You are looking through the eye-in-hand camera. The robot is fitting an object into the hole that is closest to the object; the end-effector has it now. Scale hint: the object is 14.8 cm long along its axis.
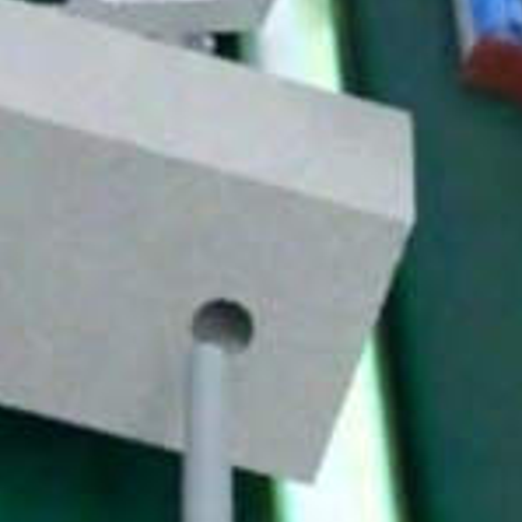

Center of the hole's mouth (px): (222,328)
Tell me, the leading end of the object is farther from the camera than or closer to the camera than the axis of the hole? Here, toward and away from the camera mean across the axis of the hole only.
Closer
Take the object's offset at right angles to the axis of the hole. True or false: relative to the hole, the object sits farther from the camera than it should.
False
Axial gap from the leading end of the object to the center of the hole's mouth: 29.4 mm
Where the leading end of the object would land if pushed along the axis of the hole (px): (223,282)
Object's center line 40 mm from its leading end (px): (207,495)
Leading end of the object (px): (206,361)
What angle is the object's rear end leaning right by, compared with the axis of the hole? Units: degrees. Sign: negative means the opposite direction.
6
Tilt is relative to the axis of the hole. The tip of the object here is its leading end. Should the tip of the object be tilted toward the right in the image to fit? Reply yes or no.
yes
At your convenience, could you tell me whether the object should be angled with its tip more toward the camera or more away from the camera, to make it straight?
Toward
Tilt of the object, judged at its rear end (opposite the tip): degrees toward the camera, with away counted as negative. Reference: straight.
2°
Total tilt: 6°
